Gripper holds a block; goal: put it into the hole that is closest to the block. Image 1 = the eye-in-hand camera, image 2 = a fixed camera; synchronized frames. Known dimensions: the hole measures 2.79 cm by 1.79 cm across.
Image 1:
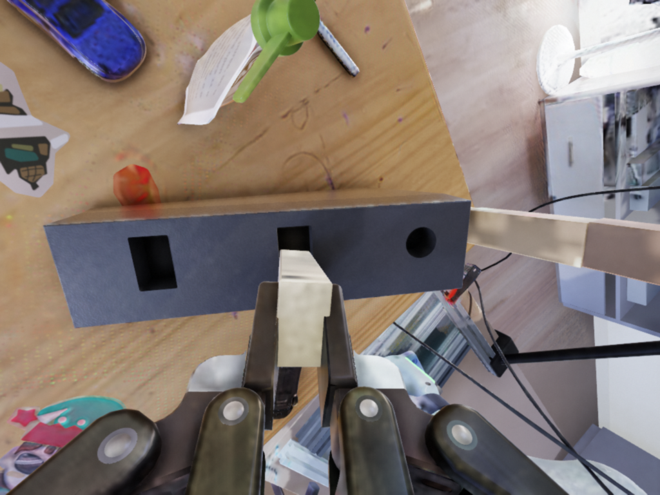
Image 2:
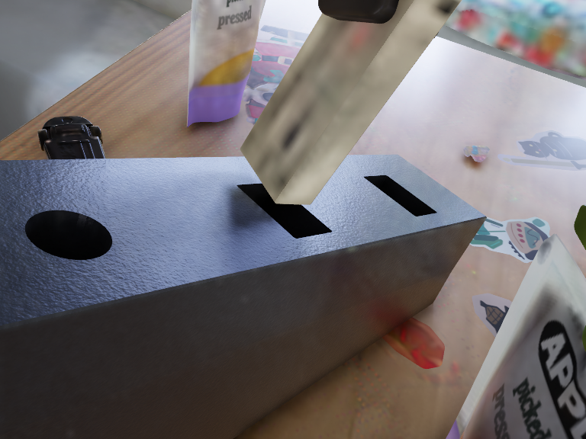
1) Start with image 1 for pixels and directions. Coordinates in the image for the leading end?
(293,274)
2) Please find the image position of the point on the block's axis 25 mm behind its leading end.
(295,285)
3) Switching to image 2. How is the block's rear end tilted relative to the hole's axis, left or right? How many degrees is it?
8 degrees right
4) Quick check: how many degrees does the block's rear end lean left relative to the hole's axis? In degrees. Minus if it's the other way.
-8
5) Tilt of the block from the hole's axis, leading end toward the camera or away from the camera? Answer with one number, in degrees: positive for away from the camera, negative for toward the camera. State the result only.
6
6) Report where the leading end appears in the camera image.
(274,177)
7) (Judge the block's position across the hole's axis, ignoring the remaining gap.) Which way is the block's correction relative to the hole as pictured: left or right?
Right
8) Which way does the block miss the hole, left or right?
left
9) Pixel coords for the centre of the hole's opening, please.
(284,208)
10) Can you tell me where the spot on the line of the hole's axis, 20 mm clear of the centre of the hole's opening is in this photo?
(310,152)
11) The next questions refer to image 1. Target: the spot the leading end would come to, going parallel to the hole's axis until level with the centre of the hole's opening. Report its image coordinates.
(292,270)
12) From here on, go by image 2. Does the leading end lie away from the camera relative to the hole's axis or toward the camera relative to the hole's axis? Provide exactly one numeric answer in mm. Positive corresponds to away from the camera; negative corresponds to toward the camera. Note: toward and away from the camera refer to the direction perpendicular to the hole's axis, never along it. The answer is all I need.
7.7
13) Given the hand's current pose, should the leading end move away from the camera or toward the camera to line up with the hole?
toward
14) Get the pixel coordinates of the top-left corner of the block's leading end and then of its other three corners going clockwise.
(238,149), (274,153), (310,205), (274,204)
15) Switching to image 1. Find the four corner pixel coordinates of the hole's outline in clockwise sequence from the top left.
(276,227), (311,225), (314,275), (280,278)
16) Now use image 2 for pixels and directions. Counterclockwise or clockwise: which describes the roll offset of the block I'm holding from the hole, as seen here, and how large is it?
Clockwise, 8°.
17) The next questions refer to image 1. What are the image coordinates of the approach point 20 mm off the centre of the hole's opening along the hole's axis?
(298,265)
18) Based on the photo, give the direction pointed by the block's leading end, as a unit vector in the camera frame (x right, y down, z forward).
[-0.16, -0.12, 0.98]
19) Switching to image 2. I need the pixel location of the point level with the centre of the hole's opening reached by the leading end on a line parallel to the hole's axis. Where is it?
(268,190)
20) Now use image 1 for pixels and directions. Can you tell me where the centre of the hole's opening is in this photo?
(295,252)
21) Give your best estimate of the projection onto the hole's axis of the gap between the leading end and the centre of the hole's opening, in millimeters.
4.8
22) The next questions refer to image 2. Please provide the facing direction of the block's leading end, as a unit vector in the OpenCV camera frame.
[-0.50, 0.70, 0.51]
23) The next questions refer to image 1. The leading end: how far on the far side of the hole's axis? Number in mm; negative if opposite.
9.7
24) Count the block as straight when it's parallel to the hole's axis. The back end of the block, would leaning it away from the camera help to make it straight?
Yes
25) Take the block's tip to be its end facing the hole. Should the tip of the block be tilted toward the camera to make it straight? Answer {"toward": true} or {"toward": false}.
{"toward": true}
